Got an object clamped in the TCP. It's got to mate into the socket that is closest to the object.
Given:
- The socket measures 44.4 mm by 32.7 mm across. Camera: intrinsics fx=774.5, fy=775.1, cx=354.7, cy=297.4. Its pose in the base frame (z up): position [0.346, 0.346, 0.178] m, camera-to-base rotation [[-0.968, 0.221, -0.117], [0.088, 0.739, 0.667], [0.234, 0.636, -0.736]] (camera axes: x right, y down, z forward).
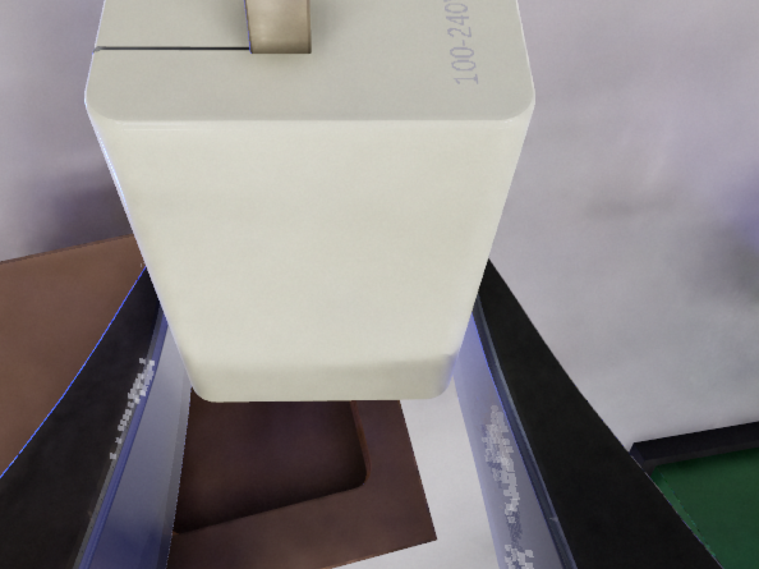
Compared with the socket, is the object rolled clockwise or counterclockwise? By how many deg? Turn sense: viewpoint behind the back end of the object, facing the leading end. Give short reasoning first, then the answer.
Across its leading end, its midline runs from (197, 318) to (444, 316)
Matched to the socket, that would run from (198, 344) to (439, 292)
So it's rolled about 13° clockwise
Final answer: Clockwise, 13 deg

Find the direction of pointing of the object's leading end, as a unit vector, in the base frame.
[0.03, 0.95, -0.31]

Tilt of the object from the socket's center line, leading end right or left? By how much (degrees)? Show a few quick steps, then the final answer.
Leading end at (321, 317)
50 mm back along its center line: (315, 115)
If it were straight, that would be at (324, 201)
The difference has a component of 10.4 px left
At about 8.47 px/mm, that's 10.4 / 8.47 = 1.2 mm
Its back end leans asin(1.2 / 50) = 1° that way, so its leading end points right
Final answer: Right, 1 deg

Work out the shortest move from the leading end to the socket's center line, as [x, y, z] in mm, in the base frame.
[17.7, 6.6, 10.6]

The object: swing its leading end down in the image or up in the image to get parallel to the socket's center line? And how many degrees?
Up, 14 deg

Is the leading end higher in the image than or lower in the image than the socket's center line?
Higher

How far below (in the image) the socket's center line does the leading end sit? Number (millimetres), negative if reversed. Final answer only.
-16.5

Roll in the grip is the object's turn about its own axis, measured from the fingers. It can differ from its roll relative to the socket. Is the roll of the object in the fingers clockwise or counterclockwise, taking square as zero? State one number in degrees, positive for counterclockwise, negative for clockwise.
0

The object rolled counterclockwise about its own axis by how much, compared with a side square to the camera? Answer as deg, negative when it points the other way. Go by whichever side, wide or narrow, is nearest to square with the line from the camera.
-1
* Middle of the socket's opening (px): (249, 429)
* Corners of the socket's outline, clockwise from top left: (125, 377), (337, 327), (376, 482), (153, 540)
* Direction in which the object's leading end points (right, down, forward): [-0.02, 0.51, 0.86]
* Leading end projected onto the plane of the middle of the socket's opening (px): (320, 349)
